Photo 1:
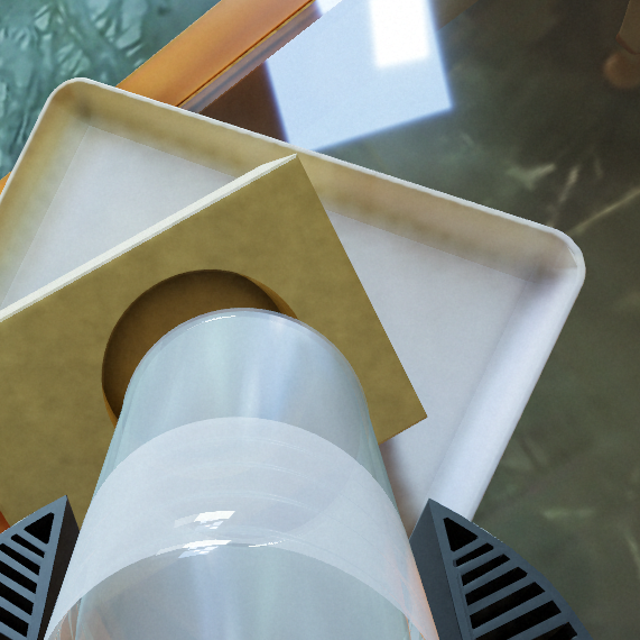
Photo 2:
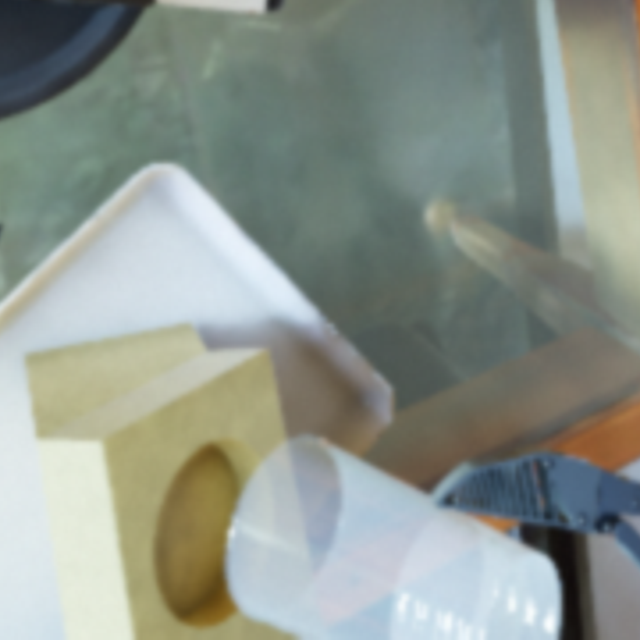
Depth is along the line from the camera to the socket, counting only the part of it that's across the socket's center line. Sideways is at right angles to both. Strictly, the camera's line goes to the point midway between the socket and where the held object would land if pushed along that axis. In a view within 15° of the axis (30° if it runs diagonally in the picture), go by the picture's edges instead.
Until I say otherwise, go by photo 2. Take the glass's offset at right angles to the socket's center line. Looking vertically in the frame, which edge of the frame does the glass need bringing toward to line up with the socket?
The bottom edge

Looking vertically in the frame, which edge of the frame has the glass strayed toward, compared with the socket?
The top edge

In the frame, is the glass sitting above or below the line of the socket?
Above

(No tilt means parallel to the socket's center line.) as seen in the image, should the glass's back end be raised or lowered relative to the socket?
it should be raised.

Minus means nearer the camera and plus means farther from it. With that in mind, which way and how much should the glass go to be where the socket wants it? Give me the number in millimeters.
-7.5 mm

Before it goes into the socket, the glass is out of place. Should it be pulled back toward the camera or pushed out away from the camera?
Pulled back
